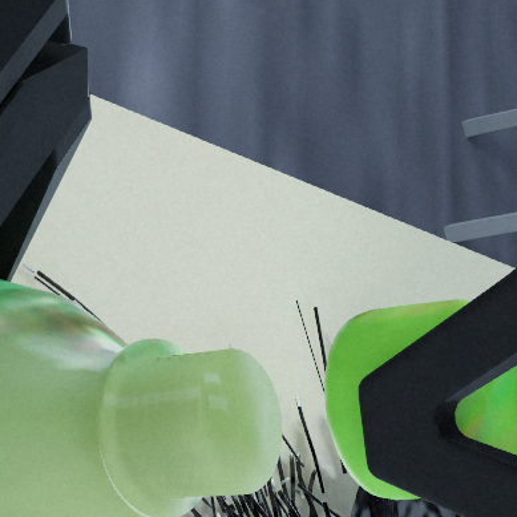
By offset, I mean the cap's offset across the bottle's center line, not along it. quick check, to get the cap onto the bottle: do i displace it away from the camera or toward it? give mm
toward the camera, 4.3 mm
